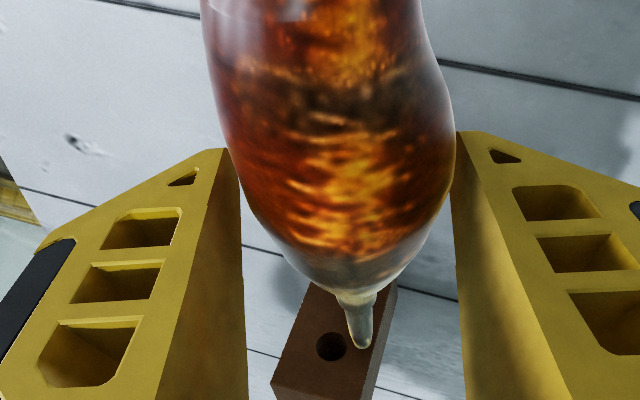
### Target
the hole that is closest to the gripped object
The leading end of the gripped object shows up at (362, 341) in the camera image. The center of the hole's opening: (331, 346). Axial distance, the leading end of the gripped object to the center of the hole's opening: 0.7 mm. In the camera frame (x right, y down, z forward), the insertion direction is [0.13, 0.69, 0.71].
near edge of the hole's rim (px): (333, 360)
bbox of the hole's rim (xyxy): [316, 332, 347, 361]
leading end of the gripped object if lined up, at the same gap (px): (331, 345)
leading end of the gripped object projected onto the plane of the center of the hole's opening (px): (362, 342)
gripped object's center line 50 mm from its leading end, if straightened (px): (349, 241)
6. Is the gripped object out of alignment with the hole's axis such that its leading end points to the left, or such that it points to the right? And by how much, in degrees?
right, 1°
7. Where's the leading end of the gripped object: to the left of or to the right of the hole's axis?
right
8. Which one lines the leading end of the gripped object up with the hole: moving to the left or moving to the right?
left
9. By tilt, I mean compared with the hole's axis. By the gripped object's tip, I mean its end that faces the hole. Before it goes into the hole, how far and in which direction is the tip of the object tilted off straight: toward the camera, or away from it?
4° away from the camera
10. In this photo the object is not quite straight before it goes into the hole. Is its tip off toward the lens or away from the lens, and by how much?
Away from the lens, 4°
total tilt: 4°
